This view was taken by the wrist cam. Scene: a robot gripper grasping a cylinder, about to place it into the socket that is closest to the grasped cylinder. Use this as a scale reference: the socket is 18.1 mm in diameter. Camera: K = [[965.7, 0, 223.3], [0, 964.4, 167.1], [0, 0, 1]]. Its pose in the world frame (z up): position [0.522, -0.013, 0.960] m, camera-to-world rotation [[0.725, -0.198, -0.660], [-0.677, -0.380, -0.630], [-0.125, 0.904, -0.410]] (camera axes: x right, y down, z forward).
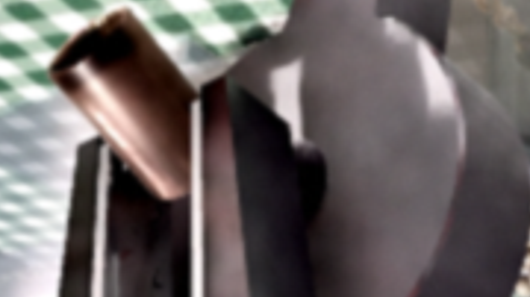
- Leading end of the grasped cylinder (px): (195, 167)
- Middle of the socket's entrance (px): (280, 192)
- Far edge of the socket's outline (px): (246, 174)
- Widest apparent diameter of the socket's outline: 118 px
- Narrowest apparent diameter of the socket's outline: 80 px
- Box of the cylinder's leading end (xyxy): [155, 132, 235, 203]
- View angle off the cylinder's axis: 66 degrees
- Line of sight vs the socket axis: 47 degrees
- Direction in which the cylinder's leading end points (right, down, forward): [0.58, 0.70, 0.42]
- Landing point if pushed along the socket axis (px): (247, 196)
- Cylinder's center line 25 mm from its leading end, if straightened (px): (66, 97)
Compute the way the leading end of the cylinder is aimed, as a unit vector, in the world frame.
[0.01, -0.92, 0.39]
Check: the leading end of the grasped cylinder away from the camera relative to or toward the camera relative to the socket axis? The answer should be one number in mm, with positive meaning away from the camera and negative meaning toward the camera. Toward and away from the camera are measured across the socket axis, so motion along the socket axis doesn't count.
6.2
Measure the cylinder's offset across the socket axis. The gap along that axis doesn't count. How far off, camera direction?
6.2 mm too far from the camera.
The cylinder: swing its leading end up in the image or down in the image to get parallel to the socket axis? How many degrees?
Up, 19 degrees
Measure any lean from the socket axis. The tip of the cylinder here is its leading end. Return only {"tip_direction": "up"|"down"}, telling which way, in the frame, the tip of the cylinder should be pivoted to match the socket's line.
{"tip_direction": "up"}
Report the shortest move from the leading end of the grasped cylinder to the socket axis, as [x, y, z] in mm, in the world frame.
[6.8, 0.0, 0.7]
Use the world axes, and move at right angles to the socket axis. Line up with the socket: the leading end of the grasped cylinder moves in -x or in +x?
+x
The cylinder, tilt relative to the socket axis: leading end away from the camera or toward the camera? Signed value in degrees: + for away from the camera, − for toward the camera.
-13
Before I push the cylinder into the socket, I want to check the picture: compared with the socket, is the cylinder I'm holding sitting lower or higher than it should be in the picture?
lower
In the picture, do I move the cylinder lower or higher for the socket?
Move it higher in the picture.
